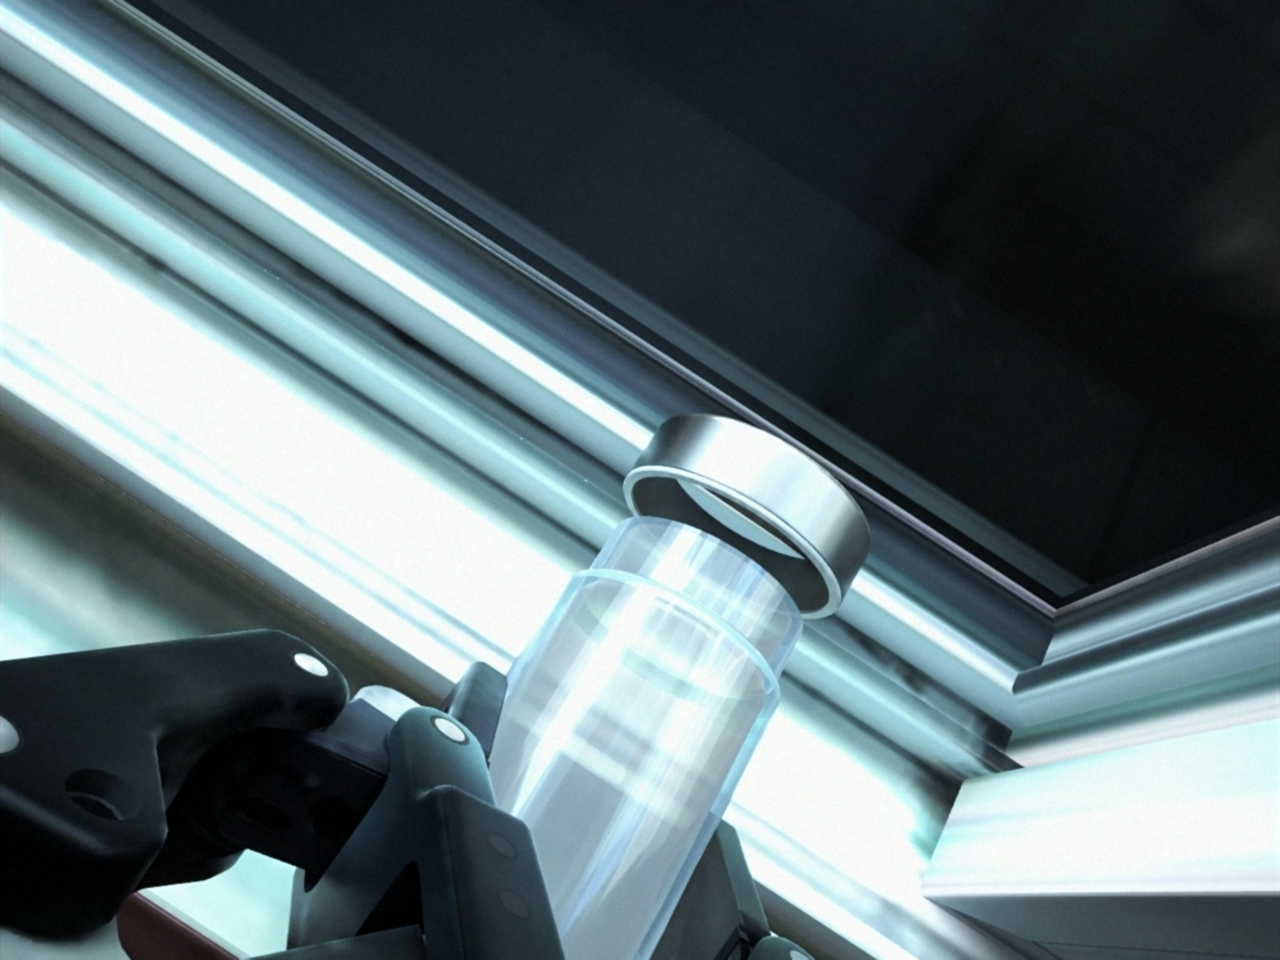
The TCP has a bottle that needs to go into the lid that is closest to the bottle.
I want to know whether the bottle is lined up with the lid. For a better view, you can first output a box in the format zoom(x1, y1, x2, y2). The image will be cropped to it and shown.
zoom(280, 320, 920, 960)
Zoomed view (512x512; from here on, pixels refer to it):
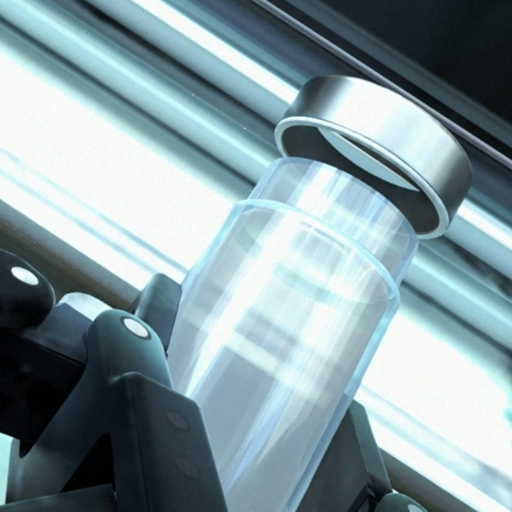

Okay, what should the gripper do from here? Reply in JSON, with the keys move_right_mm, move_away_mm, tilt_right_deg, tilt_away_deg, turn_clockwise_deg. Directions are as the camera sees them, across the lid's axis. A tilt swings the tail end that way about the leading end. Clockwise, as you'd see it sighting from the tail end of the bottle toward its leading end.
{"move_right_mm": -0.1, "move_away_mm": -5.1, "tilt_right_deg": -1, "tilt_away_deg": 5, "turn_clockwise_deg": 0}

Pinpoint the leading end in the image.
(340, 210)

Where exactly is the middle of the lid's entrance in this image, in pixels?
(357, 181)

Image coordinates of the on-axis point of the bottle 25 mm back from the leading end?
(287, 303)

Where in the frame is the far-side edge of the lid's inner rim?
(342, 206)

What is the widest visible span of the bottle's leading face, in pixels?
171

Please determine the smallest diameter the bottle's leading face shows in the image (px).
67

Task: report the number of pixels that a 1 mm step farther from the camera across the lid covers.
1.6

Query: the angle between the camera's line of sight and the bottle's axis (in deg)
67

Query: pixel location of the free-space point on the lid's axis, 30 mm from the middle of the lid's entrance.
(288, 295)

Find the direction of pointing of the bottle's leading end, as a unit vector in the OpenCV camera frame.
[0.48, -0.76, 0.44]

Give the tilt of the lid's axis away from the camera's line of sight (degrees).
69

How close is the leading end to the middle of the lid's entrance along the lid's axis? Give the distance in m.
0.0062 m

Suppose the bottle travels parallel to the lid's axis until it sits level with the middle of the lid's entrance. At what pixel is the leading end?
(354, 188)
